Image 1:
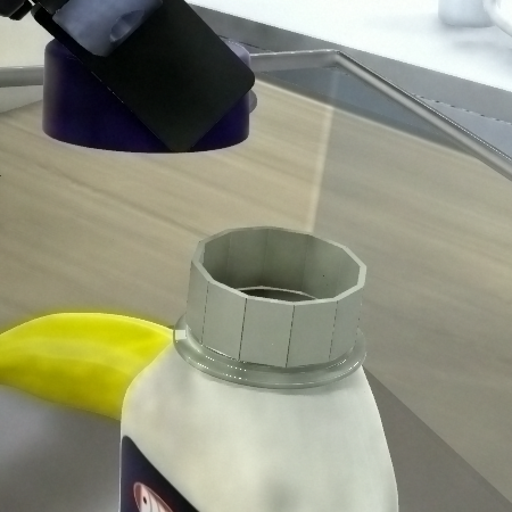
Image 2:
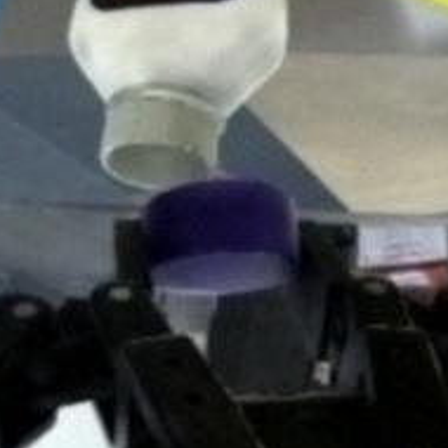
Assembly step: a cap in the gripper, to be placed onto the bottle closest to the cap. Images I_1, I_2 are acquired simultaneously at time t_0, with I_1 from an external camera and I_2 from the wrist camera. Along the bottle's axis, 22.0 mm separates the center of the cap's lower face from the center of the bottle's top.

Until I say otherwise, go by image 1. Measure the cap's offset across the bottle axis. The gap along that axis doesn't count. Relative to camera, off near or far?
Far
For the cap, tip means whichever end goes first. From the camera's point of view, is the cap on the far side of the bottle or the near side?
The far side
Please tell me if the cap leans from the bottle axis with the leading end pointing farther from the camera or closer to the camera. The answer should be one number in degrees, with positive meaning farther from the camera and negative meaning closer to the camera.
-9
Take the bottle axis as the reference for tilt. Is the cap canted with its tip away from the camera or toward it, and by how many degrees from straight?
Tip toward the camera, 9°
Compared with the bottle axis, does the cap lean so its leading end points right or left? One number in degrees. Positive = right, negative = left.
+3
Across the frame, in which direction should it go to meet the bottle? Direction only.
right
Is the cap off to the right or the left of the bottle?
It's off to the left.
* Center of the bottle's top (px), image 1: (280, 263)
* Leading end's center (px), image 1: (146, 131)
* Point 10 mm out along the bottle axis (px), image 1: (286, 219)
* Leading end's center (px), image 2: (216, 210)
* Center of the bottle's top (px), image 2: (157, 167)
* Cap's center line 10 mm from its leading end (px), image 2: (218, 247)
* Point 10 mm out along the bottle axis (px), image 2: (153, 197)
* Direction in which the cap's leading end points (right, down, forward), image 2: [0.01, -0.89, 0.46]
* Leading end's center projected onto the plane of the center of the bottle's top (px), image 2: (223, 136)
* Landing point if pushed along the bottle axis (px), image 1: (137, 229)
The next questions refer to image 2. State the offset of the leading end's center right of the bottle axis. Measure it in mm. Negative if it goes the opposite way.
+18.3
